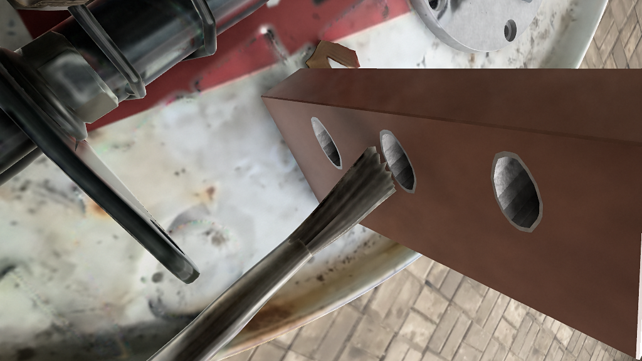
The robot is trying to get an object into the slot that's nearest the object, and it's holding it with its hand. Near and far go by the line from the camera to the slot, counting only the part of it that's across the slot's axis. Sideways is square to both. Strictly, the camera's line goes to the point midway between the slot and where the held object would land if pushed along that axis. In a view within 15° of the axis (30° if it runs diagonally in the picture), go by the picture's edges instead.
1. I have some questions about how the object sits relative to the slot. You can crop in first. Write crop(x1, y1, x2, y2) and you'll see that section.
crop(250, 80, 490, 320)
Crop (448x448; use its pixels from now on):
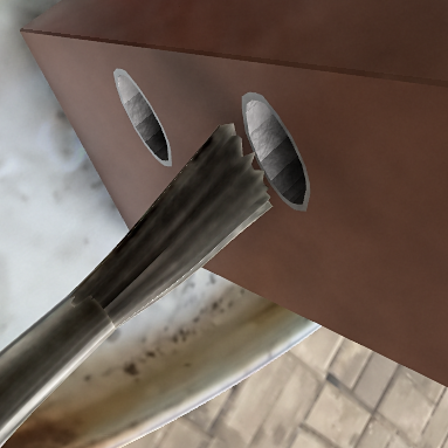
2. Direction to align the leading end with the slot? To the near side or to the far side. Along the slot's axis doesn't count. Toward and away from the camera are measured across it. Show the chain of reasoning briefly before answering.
Leading end at (250, 163), slot at (276, 154)
Gap along the axis ≈ 1.9 mm
Pushed straight in, it lands at (259, 155)
Its miss has a component of 13.1 px to the far side
Scale that way ≈ 3.55 px/mm
Offset = 13.1 / 3.55 = 3.7 mm
Final answer: near side
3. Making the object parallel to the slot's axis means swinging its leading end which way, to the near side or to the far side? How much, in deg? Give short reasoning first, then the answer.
Leading end at (250, 163)
30 mm back along its center line: (96, 299)
If it were straight, that would be at (98, 301)
The difference has a component of 0.0 px to the near side
At about 1.65 px/mm, that's 0.0 / 1.65 = 0.0 mm
Its back end leans asin(0.0 / 30) = 0° that way
Final answer: 0°
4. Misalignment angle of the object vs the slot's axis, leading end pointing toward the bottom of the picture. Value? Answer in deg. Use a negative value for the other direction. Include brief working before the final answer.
Leading end at (250, 163)
30 mm back along its center line: (96, 299)
If it were straight, that would be at (98, 301)
The difference has a component of 2.6 px toward the top of the picture
At about 7.76 px/mm, that's 2.6 / 7.76 = 0.3 mm
Its back end leans asin(0.3 / 30) = 1° that way, so its leading end points toward the bottom of the picture
Final answer: 1
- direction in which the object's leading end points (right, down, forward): [0.72, -0.60, 0.34]
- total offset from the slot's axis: 4.0 mm
